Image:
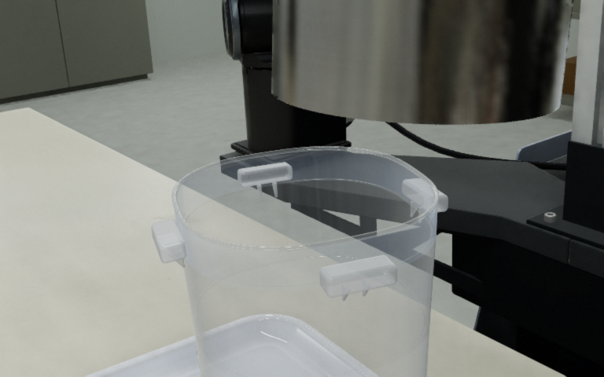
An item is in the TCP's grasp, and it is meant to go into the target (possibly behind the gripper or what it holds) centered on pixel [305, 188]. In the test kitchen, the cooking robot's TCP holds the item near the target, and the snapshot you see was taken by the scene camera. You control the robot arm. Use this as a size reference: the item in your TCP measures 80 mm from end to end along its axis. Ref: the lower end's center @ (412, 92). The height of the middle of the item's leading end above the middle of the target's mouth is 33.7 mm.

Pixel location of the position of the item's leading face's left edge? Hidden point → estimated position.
(272, 88)

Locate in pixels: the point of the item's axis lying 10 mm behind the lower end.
(414, 51)

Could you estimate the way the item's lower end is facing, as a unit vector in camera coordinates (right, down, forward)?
[-0.02, 0.95, 0.31]

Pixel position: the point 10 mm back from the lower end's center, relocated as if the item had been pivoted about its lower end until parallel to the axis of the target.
(412, 51)

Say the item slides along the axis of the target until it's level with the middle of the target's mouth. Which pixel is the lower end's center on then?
(409, 217)

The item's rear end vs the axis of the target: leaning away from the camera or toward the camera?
Away

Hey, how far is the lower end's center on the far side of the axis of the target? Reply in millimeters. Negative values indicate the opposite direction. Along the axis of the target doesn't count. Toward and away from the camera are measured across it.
-22.0

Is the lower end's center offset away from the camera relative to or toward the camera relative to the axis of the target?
Toward

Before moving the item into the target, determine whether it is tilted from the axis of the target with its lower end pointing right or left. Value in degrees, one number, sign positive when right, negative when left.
-3

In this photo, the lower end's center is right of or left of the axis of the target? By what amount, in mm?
Right, 29.0 mm

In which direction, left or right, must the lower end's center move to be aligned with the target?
Left

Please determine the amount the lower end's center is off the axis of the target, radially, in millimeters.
36.5 mm
